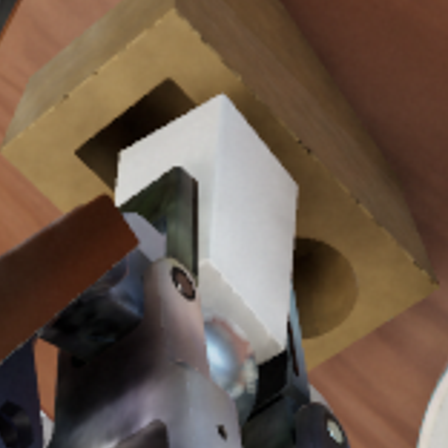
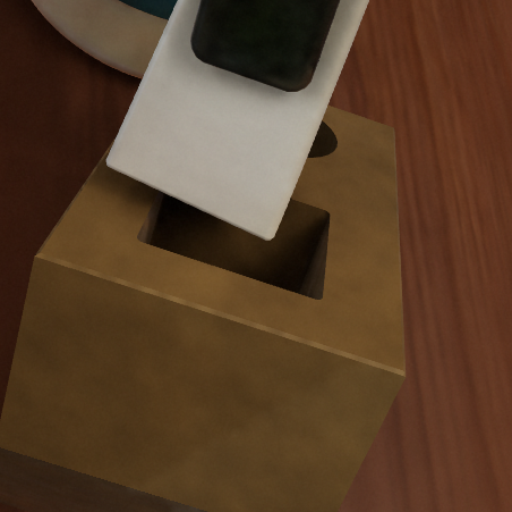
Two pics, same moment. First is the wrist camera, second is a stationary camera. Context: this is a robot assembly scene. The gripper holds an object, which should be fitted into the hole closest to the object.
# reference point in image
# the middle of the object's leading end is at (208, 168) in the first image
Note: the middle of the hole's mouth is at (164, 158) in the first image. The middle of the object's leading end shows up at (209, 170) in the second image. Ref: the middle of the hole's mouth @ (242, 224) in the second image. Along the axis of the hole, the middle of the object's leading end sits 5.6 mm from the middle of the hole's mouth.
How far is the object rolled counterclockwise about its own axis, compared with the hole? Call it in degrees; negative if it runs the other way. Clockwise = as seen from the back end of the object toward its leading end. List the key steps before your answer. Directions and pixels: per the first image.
Across its leading end, its midline runs from (156, 196) to (262, 138)
Matched to the hole, that would run from (160, 200) to (258, 133)
So it's rolled about 6° clockwise
=> -6
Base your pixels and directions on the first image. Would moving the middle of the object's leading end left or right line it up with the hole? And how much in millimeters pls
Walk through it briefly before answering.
Leading end at (208, 168), hole at (164, 158)
Gap along the axis ≈ 5.6 mm
Pushed straight in, it lands at (208, 156)
Its miss has a component of 43.8 px right
Scale that way ≈ 3.54 px/mm
Offset = 43.8 / 3.54 = 12.4 mm
=> 12.4 mm left
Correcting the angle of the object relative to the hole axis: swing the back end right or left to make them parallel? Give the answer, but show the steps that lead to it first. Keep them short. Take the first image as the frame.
Leading end at (208, 168)
30 mm back along its center line: (202, 243)
If it were straight, that would be at (209, 239)
The difference has a component of 7.5 px left
At about 4.17 px/mm, that's 7.5 / 4.17 = 1.8 mm
Its back end leans asin(1.8 / 30) = 3° that way, so its leading end points right
=> right
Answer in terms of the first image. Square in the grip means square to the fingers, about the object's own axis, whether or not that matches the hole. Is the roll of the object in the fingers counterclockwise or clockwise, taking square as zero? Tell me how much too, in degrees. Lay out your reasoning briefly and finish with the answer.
Across its leading end, its midline runs from (156, 196) to (262, 138)
Square in the fingers, that would run from (160, 200) to (258, 134)
So it's rolled about 5° clockwise
=> 5 deg clockwise
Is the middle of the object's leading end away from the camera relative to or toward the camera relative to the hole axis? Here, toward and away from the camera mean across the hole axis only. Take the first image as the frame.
toward
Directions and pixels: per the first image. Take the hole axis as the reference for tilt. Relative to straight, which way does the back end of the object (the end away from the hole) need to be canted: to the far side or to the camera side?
Camera side
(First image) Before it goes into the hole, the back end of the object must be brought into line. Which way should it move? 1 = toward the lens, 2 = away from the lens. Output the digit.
1
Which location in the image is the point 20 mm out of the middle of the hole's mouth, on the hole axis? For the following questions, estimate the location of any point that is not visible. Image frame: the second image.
(271, 139)
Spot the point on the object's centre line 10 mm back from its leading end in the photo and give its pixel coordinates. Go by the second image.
(226, 130)
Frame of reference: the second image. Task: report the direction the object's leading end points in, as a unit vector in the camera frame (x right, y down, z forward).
[-0.38, 0.79, 0.49]
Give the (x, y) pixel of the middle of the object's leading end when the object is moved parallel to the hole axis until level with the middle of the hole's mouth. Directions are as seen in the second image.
(202, 193)
